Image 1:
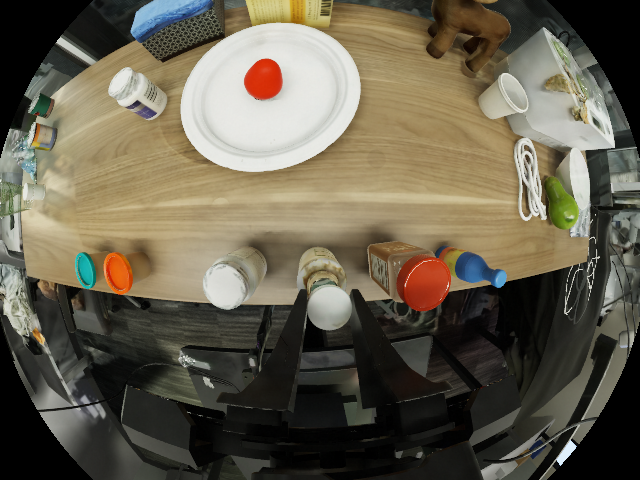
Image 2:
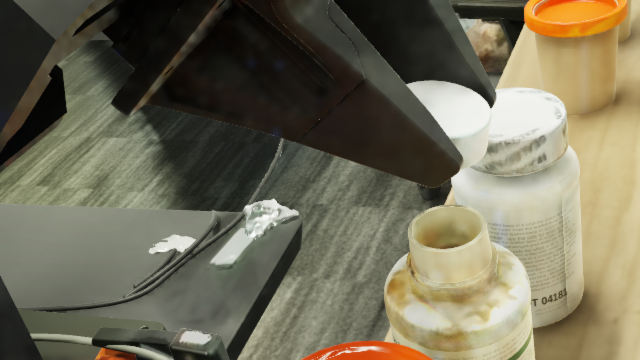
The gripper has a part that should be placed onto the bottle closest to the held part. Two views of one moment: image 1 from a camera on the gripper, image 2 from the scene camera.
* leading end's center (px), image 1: (328, 306)
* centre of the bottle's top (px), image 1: (324, 291)
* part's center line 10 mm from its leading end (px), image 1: (329, 308)
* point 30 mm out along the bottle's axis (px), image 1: (327, 307)
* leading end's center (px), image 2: (433, 141)
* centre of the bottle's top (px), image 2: (446, 226)
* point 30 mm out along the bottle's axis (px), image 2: (433, 133)
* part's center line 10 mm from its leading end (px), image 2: (438, 108)
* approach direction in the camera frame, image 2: [0.19, 0.83, 0.53]
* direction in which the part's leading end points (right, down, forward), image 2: [-0.04, 0.79, 0.62]
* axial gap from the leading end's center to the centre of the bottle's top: 28 mm
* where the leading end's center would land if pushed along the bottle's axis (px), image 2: (446, 227)
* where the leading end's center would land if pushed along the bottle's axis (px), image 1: (324, 291)
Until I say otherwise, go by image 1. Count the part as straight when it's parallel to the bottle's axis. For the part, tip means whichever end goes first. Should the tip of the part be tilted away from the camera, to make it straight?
No
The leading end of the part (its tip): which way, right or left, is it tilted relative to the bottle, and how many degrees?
Left, 3°
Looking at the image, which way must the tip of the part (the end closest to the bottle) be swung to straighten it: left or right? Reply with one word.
right
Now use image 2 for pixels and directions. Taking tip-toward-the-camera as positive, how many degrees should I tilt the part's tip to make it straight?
5 degrees
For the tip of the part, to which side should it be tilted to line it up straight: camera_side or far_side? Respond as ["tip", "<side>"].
["tip", "camera_side"]
